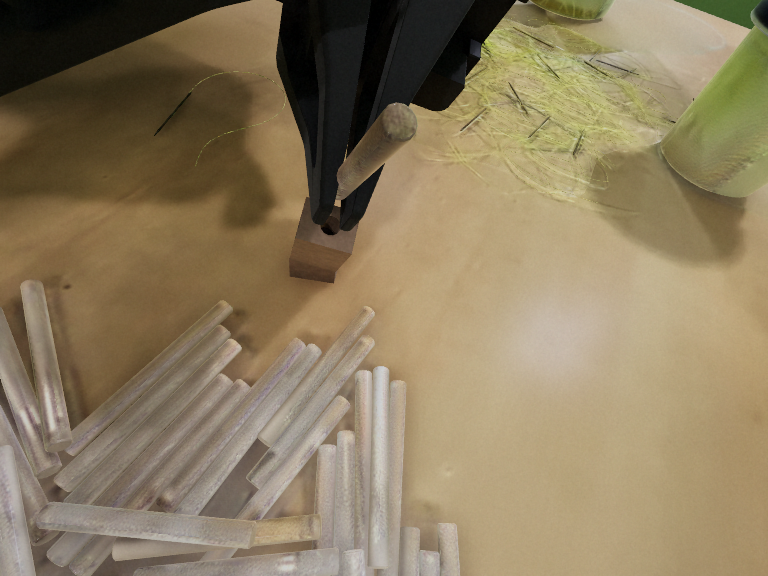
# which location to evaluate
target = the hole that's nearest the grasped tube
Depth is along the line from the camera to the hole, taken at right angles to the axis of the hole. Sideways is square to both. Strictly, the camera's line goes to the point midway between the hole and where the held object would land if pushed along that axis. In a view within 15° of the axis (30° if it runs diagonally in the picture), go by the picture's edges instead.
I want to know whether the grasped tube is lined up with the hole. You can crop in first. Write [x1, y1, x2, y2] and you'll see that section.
[210, 120, 380, 290]
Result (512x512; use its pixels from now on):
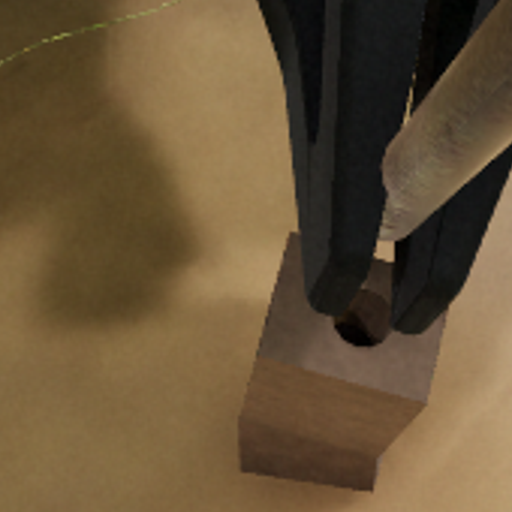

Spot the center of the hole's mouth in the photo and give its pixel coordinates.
(363, 318)

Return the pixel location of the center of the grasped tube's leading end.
(384, 208)

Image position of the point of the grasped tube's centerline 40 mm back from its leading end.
(503, 80)

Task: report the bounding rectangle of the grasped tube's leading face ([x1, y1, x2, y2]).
[351, 174, 417, 242]

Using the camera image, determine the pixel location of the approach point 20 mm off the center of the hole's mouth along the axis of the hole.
(392, 262)

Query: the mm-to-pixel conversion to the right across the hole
8.2

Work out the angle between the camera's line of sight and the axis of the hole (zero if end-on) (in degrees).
20°

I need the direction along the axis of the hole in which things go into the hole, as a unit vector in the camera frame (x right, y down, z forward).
[-0.29, 0.15, 0.95]

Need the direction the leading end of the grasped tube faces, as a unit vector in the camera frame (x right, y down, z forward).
[-0.32, -0.02, 0.95]

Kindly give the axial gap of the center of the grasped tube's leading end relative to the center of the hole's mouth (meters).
0.0283 m

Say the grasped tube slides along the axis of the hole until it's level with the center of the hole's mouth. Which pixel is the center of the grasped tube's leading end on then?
(343, 297)

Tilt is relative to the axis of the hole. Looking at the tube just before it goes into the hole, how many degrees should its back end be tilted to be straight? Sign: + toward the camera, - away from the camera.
-8°

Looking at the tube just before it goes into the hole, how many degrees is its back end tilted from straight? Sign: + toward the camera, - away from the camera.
+8°

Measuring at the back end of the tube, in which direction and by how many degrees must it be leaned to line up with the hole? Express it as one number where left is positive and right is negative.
+5°

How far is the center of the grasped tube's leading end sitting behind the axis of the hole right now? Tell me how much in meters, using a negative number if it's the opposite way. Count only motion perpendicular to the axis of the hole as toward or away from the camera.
0.0012

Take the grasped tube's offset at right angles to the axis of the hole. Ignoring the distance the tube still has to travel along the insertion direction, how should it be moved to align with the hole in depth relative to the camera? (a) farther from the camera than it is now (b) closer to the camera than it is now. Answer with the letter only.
b
